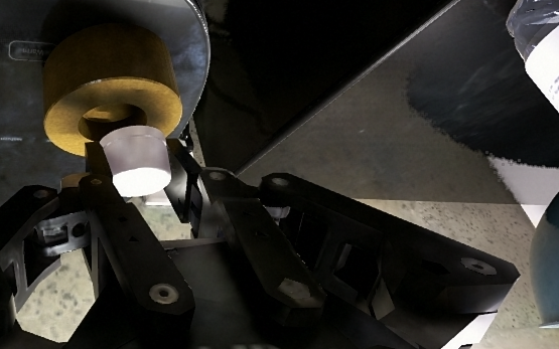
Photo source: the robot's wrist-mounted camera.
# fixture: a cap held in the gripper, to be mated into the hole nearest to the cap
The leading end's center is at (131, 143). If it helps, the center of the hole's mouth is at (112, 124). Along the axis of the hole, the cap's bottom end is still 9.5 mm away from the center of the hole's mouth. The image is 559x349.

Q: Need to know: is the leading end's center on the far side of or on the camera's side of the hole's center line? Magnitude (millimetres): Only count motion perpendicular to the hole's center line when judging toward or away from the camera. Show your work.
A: Leading end at (131, 143), hole at (112, 124)
Gap along the axis ≈ 9.5 mm
Pushed straight in, it lands at (128, 125)
Its miss has a component of 3.5 px away from the camera
Scale that way ≈ 1.23 px/mm
Offset = 3.5 / 1.23 = 2.8 mm
So: 2.8 mm to the far side
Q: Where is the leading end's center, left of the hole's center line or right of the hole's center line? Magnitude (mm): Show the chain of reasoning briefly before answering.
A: Leading end at (131, 143), hole at (112, 124)
Gap along the axis ≈ 9.5 mm
Pushed straight in, it lands at (128, 125)
Its miss has a component of 16.0 px right
Scale that way ≈ 2.25 px/mm
Offset = 16.0 / 2.25 = 7.1 mm
So: 7.1 mm right
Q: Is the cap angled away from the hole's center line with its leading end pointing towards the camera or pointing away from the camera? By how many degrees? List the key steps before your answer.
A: Leading end at (131, 143)
10 mm back along its center line: (134, 163)
If it were straight, that would be at (134, 163)
The difference has a component of 0.2 px away from the camera
At about 1.08 px/mm, that's 0.2 / 1.08 = 0.2 mm
Its tail end leans asin(0.2 / 10) = 1° that way, so its leading end points towards the camera
So: 1° towards
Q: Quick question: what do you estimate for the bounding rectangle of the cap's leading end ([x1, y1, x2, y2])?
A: [98, 125, 164, 158]
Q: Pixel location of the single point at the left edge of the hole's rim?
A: (78, 129)
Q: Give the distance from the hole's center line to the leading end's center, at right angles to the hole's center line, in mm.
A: 7.7
